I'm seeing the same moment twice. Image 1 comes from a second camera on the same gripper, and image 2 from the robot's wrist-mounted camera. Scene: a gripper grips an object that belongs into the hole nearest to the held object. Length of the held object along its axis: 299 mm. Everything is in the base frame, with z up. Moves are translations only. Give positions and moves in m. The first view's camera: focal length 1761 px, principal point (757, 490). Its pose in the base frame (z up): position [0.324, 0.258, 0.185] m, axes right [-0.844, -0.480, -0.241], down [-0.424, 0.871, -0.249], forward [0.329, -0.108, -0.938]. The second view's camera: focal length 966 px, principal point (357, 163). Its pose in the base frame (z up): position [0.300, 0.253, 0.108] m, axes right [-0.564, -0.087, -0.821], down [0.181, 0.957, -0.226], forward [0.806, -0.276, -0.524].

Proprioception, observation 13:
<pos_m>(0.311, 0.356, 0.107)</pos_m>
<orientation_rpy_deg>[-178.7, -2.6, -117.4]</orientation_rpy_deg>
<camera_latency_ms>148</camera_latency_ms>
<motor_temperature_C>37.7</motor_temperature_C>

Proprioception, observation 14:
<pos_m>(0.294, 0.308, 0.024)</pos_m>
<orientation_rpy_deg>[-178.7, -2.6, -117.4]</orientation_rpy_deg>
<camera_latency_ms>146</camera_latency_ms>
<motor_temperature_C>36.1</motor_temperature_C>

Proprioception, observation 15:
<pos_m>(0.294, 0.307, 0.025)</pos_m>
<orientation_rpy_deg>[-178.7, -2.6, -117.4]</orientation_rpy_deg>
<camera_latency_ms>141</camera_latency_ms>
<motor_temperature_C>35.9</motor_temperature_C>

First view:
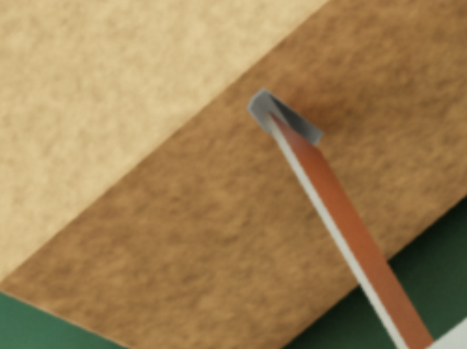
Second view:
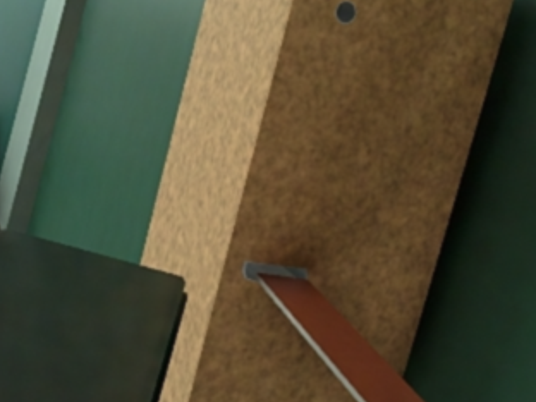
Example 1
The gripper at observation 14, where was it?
(0.294, 0.308, 0.024)
